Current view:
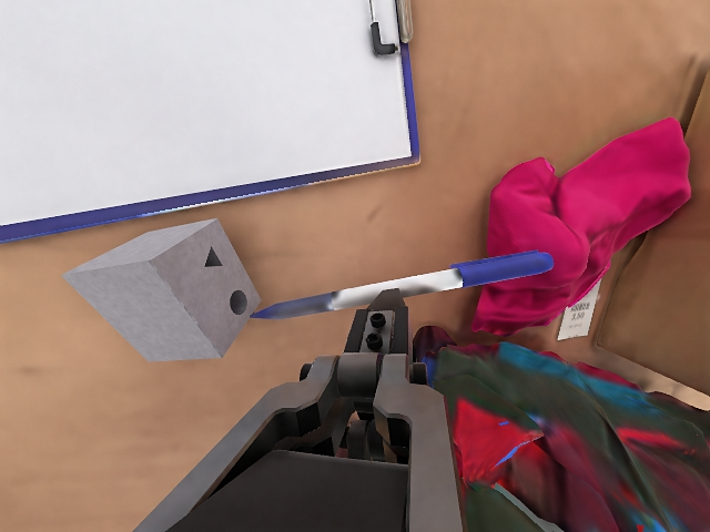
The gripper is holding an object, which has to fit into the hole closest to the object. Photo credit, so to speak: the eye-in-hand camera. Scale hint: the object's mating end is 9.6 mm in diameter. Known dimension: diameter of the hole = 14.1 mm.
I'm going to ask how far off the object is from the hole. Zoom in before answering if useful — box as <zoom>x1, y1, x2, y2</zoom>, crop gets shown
<zoom>200, 260, 320, 380</zoom>
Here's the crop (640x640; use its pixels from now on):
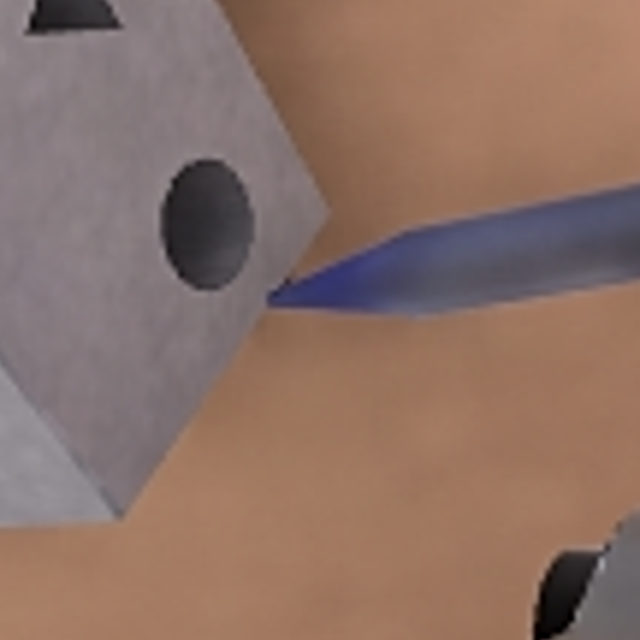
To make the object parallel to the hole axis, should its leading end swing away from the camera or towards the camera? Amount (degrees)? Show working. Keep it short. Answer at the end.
If it were straight, the object would be seen about 53° from end-on
It's seen about 61° from end-on
Its tail end leans 61 - 53 = 8° away from the camera, so its leading end points towards the camera
Answer: away, 8°
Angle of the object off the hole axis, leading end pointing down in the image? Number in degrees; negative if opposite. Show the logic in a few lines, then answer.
Leading end at (269,300)
30 mm back along its center line: (547,248)
If it were straight, that would be at (535,275)
The difference has a component of 24.9 px up in the image
At about 10.1 px/mm, that's 24.9 / 10.1 = 2.5 mm
Its tail end leans asin(2.5 / 30) = 5° that way, so its leading end points down in the image
Answer: 5
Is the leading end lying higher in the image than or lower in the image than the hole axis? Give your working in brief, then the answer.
Leading end at (269,300), hole at (209,224)
Gap along the axis ≈ 8.4 mm
Pushed straight in, it lands at (200,307)
Its miss has a component of 81.6 px down in the image
Scale that way ≈ 9.52 px/mm
Offset = 81.6 / 9.52 = 8.6 mm
Answer: lower
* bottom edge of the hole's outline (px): (211,292)
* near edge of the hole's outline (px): (160,227)
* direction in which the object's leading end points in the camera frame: [-0.98, 0.19, 0.08]
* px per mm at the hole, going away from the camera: 6.5
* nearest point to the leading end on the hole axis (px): (277,216)
